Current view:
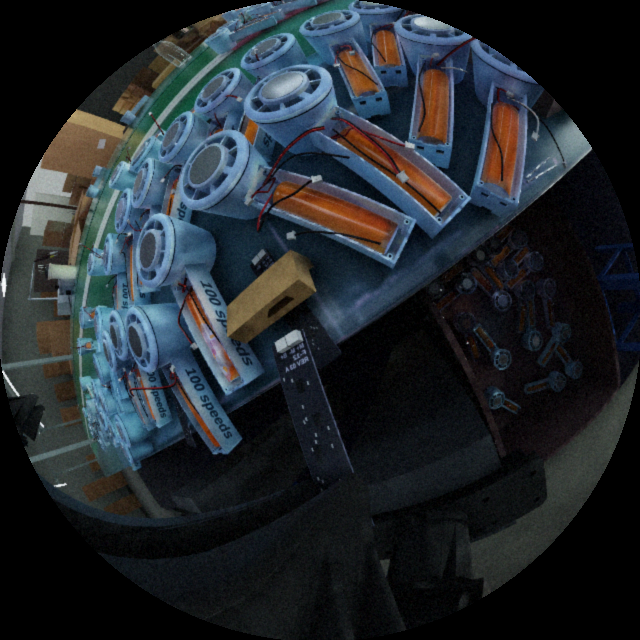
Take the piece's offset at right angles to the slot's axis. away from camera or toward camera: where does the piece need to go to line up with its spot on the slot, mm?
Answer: away from camera, 6.0 mm

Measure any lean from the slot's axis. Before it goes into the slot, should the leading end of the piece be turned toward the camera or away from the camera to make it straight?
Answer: away

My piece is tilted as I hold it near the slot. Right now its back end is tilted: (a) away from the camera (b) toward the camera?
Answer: a

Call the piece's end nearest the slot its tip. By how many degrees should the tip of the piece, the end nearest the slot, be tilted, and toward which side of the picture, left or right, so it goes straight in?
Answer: 4° to the right

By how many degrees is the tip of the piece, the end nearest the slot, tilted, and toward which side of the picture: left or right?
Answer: 4° to the left

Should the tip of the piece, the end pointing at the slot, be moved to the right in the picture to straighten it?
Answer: Yes
